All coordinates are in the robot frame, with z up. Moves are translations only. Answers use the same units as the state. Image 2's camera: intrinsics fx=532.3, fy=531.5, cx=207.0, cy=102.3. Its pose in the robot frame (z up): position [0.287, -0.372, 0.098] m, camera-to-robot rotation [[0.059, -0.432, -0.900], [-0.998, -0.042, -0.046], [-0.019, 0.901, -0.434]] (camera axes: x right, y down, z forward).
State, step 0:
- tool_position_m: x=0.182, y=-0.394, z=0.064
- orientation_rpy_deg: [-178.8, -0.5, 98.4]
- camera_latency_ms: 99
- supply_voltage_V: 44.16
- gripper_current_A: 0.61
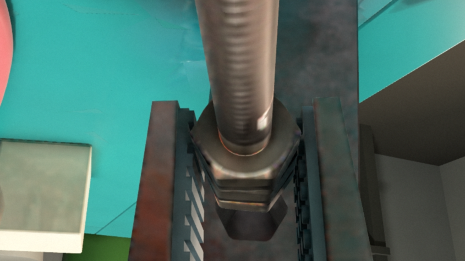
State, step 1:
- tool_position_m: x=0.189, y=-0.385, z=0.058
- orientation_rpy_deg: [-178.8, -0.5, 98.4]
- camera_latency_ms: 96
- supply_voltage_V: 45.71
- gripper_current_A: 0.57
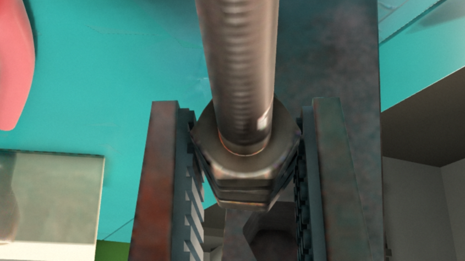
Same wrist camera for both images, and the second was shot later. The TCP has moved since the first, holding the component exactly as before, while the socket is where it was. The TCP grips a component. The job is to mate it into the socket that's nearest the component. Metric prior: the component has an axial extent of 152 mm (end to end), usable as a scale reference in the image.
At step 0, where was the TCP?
x=0.182, y=-0.394, z=0.064

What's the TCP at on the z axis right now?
0.058 m

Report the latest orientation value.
[-178.8, -0.5, 98.4]
